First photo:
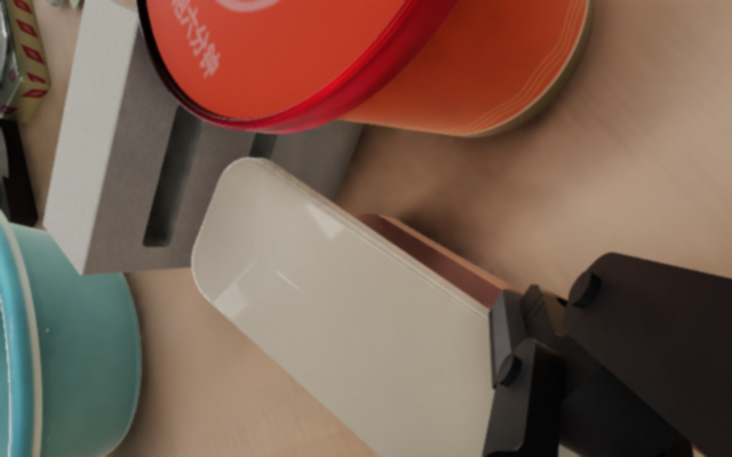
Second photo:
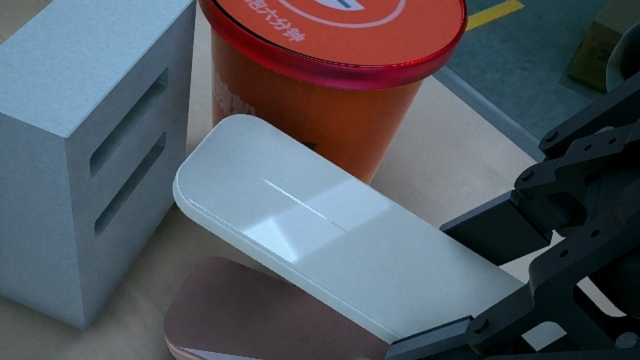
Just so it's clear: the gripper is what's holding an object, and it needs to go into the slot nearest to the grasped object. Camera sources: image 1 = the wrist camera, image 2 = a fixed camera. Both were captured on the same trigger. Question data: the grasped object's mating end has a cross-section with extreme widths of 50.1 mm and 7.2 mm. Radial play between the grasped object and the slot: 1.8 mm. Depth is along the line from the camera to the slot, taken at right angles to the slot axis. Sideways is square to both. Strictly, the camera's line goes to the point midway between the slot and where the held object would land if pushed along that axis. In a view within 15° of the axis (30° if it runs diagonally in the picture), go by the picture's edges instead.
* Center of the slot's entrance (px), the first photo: (173, 179)
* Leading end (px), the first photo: (212, 212)
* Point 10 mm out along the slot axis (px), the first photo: (187, 191)
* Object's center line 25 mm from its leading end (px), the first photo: (265, 254)
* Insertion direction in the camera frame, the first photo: [-0.70, -0.45, 0.55]
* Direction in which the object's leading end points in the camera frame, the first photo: [-0.77, -0.52, 0.37]
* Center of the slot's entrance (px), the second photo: (132, 119)
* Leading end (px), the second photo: (198, 146)
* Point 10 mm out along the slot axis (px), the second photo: (158, 129)
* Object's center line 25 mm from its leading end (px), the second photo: (260, 185)
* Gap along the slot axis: 26 mm
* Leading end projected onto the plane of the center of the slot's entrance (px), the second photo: (131, 120)
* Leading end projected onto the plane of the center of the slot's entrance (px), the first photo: (174, 180)

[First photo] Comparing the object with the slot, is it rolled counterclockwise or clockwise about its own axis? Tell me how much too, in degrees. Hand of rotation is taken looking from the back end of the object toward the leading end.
1° clockwise

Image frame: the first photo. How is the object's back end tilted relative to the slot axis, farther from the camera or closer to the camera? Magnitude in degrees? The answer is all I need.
11° farther

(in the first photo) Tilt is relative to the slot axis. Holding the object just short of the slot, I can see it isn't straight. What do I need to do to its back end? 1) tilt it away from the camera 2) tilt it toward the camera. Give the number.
2

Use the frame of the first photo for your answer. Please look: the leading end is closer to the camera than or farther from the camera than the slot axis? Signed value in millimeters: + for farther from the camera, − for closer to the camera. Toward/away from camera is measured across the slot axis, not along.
0
